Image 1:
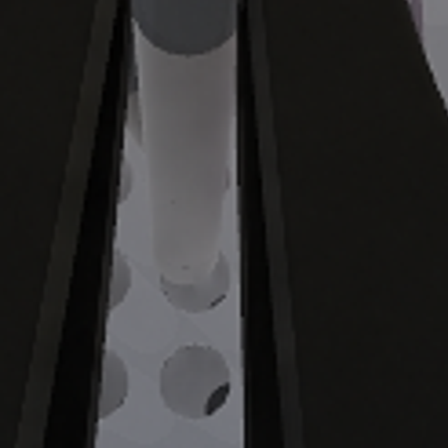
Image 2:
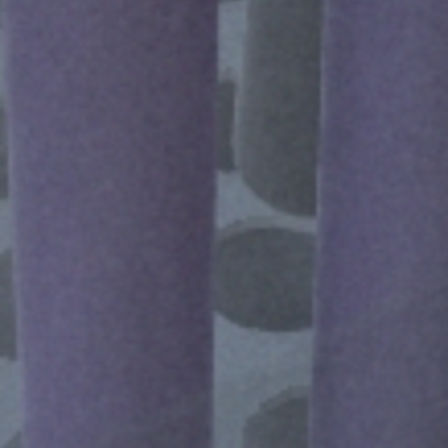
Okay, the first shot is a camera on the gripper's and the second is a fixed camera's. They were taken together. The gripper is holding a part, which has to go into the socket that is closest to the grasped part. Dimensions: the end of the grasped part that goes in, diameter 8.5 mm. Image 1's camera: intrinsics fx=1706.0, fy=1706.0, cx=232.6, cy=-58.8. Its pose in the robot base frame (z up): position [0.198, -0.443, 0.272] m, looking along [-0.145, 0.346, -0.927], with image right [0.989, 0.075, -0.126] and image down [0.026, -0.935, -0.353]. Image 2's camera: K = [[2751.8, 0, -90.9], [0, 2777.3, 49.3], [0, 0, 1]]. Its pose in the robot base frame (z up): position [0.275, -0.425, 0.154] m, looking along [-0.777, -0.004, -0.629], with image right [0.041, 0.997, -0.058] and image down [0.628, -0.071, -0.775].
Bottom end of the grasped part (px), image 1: (185,254)
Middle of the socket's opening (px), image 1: (195,276)
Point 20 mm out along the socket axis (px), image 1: (171,248)
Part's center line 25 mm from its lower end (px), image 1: (185,212)
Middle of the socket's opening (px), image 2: (276,272)
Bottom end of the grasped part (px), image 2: (307,168)
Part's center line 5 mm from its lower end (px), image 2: (314,109)
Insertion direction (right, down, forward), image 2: [0.06, 0.77, 0.63]
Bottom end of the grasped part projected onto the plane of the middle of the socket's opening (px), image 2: (302,266)
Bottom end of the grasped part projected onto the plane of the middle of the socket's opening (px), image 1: (193,264)

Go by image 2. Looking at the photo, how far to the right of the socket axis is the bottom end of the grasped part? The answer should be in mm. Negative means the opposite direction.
1.5

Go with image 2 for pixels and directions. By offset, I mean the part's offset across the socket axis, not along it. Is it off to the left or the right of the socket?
right

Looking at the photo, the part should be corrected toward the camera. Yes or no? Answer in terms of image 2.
Yes

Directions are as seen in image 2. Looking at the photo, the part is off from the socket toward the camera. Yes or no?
No

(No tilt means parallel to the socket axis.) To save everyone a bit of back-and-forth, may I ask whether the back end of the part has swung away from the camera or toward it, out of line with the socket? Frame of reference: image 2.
Toward

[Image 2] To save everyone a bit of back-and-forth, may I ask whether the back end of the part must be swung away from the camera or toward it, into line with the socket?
Away
